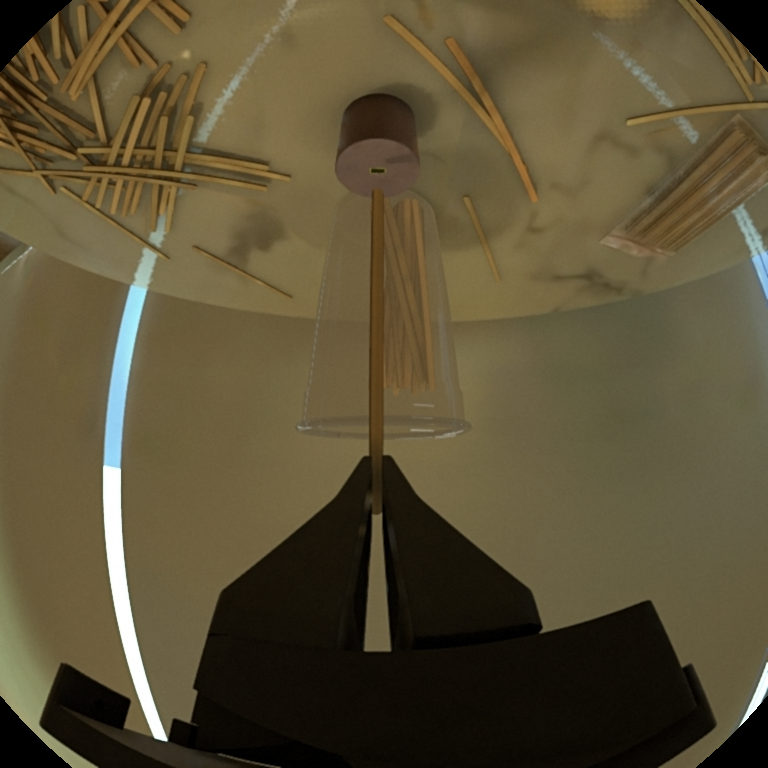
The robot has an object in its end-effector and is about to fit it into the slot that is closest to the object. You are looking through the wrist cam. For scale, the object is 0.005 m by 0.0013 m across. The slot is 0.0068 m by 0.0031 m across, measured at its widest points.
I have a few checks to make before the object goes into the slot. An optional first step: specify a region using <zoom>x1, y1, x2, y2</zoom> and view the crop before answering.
<zoom>310, 130, 440, 260</zoom>
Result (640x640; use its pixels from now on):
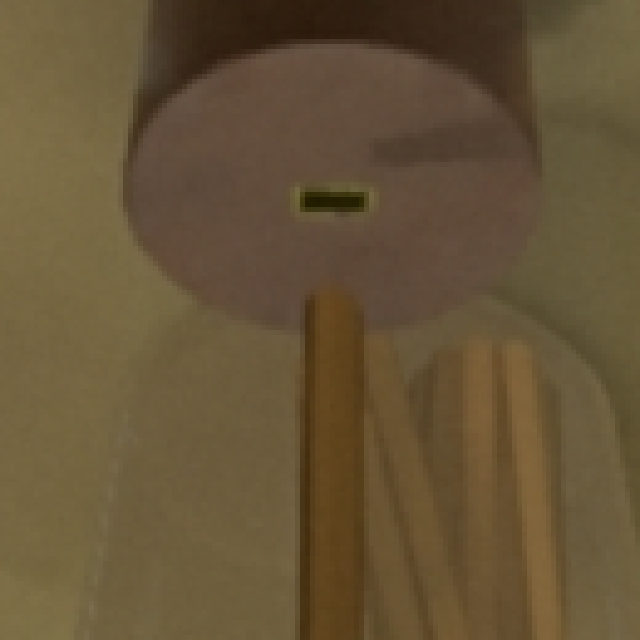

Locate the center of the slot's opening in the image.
(333, 201)

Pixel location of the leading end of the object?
(334, 292)

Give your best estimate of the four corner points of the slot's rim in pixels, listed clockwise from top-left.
(298, 188), (369, 190), (367, 213), (297, 211)

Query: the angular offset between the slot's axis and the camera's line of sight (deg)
41

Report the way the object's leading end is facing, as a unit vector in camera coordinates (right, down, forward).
[0.00, -0.99, 0.13]

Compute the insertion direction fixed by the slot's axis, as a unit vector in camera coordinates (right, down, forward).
[0.00, -0.98, 0.22]

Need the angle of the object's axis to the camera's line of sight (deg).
50

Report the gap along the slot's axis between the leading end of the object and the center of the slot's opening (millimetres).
17

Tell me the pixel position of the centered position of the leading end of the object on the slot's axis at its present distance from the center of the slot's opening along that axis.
(331, 320)

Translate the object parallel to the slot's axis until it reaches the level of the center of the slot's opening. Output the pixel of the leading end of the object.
(336, 173)

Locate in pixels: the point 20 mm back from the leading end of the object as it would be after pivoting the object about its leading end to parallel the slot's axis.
(331, 455)

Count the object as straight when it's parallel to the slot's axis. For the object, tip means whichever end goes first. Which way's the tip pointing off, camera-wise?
Toward the camera.

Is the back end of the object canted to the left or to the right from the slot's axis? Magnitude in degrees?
0°

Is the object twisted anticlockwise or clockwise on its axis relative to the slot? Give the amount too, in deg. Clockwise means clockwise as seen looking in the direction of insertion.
Unclear from this view: probably between 24° clockwise and 8° anticlockwise. I'd look again from closer, or from another side.

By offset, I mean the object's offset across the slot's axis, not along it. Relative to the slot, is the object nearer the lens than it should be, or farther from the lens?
Nearer

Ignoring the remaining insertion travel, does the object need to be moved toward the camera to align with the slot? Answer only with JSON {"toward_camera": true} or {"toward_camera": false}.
{"toward_camera": false}
